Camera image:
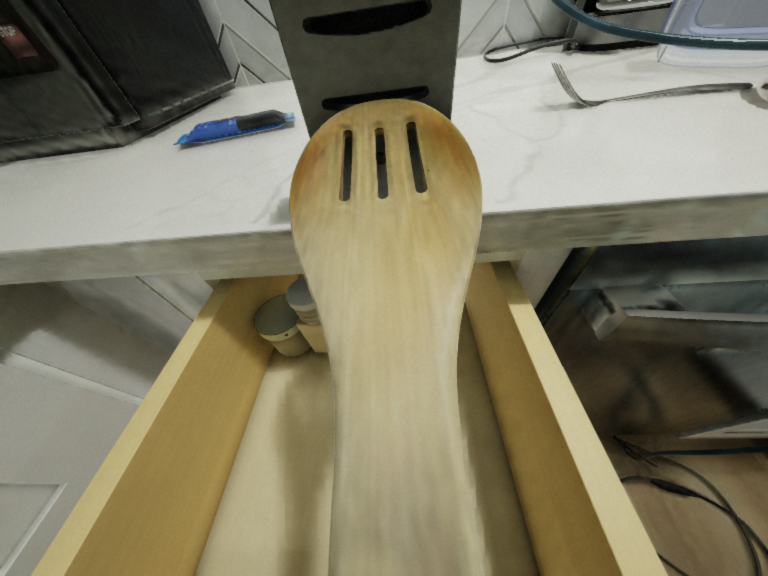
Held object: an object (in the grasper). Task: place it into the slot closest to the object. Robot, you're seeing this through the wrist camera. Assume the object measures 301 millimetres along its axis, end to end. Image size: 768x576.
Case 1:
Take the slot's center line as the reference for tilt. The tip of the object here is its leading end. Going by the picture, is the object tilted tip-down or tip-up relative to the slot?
tip-up
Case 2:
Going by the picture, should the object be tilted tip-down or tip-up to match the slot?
tip-down
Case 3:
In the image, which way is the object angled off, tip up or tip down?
Tip up
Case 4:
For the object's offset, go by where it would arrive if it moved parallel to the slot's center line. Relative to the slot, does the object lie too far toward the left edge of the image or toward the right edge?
It lies too far toward the right edge.
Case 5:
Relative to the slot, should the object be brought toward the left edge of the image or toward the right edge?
It should be brought toward the left edge.
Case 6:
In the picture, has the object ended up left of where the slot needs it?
No
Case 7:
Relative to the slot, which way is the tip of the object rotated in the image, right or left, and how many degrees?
Left, 3 degrees
